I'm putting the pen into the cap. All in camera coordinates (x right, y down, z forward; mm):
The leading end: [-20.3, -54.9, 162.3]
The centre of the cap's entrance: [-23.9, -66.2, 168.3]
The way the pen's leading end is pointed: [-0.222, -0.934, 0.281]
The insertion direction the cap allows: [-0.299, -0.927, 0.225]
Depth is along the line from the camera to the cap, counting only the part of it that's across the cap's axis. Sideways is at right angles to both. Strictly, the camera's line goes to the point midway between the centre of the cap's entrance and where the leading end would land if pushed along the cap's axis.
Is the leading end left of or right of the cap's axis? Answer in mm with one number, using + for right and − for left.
-0.1
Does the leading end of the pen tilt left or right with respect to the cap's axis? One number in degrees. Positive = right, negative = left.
4
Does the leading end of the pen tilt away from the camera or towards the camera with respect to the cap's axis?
away
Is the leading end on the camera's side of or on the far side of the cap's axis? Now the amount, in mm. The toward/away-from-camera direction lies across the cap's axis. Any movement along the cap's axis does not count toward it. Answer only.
3.2 mm to the camera's side
